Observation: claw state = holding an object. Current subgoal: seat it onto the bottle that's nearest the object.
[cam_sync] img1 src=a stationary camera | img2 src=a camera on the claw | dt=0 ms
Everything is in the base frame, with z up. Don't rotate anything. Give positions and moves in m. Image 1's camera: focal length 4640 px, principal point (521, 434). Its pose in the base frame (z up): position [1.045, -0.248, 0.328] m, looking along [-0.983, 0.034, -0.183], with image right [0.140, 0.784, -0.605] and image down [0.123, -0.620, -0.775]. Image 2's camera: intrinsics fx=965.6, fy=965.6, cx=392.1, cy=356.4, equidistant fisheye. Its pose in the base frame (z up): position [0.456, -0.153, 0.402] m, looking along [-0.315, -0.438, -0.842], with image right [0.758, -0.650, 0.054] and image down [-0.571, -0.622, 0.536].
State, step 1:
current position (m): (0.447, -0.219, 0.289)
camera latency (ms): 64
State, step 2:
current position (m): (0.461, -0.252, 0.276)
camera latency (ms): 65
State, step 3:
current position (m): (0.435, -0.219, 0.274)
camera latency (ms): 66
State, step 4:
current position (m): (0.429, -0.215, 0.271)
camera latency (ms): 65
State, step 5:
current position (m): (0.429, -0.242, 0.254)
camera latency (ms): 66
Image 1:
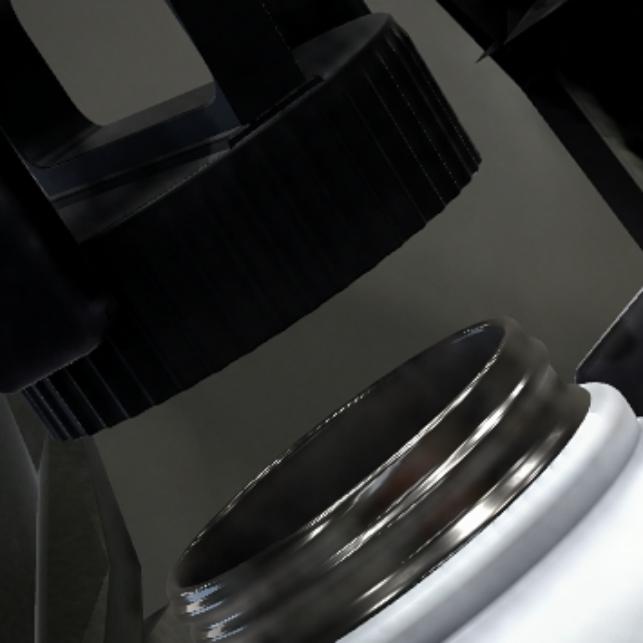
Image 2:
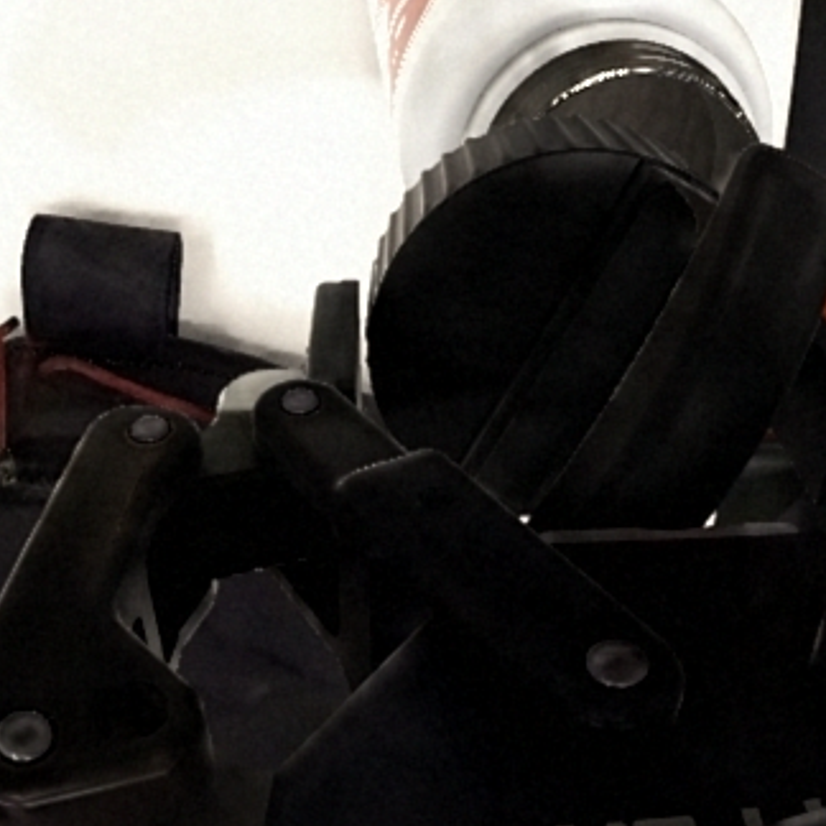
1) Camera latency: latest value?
66 ms

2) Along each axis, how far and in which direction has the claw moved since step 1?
(-0.018, -0.023, -0.035)

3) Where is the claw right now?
(0.429, -0.242, 0.254)
